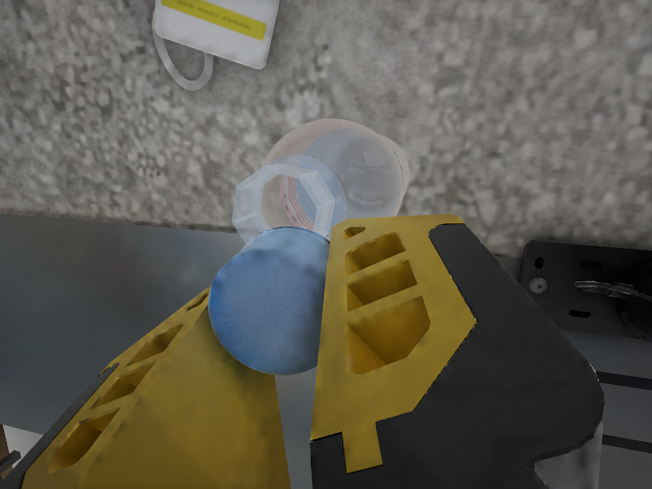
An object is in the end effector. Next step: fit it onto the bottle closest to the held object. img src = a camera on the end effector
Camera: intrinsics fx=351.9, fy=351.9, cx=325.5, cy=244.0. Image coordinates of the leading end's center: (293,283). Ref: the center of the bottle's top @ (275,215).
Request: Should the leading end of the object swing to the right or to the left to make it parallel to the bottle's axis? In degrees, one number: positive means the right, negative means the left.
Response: 4
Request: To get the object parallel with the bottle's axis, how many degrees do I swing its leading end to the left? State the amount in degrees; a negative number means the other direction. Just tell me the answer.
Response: -4
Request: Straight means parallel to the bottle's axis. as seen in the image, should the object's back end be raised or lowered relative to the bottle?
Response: it should be raised.
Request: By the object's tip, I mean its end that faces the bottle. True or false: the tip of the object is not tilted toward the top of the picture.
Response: False
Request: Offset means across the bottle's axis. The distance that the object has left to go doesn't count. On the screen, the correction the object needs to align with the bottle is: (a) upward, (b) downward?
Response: (a) upward
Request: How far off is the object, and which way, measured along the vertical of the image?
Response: 17.6 mm toward the bottom
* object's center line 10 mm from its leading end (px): (283,300)
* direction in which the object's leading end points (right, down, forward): [0.16, -0.29, 0.94]
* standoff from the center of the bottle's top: 4.1 mm
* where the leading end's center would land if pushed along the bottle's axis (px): (298,278)
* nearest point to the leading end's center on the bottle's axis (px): (269,217)
